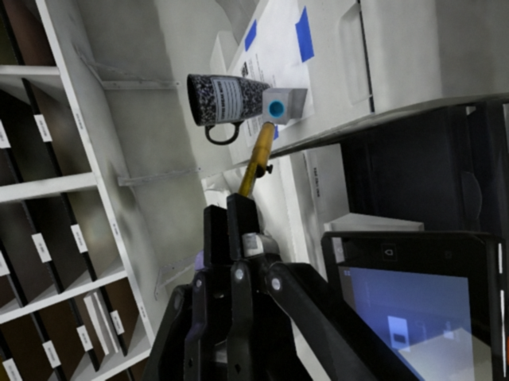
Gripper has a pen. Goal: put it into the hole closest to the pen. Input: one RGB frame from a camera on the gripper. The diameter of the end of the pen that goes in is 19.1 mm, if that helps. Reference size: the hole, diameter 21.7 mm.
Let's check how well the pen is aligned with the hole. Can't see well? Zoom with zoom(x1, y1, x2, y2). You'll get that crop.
zoom(230, 70, 330, 170)
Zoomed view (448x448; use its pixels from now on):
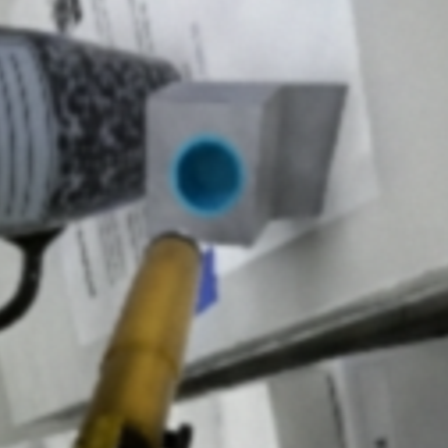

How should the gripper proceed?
Swing the pen's rear end 11° left, pivoting on its leading end. Shift the pen 11.8 mm up in the image. Then slide it straight in.

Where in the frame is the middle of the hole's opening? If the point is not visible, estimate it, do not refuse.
(207, 176)

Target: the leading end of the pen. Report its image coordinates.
(180, 237)

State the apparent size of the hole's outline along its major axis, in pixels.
69 px

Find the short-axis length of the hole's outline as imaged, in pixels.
62 px

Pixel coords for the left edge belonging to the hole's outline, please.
(176, 173)

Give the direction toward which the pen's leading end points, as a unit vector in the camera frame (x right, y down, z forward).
[0.18, -0.66, 0.73]

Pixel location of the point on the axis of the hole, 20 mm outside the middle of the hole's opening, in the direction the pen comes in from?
(190, 193)

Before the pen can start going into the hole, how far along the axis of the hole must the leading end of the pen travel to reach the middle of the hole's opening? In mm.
Can't tell exactly from this far: roughly 17 to 47 mm. A closer look would settle it.

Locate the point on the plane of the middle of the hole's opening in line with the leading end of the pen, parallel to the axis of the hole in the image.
(202, 212)

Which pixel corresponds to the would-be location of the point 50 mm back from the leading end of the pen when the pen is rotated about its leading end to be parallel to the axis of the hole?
(128, 297)
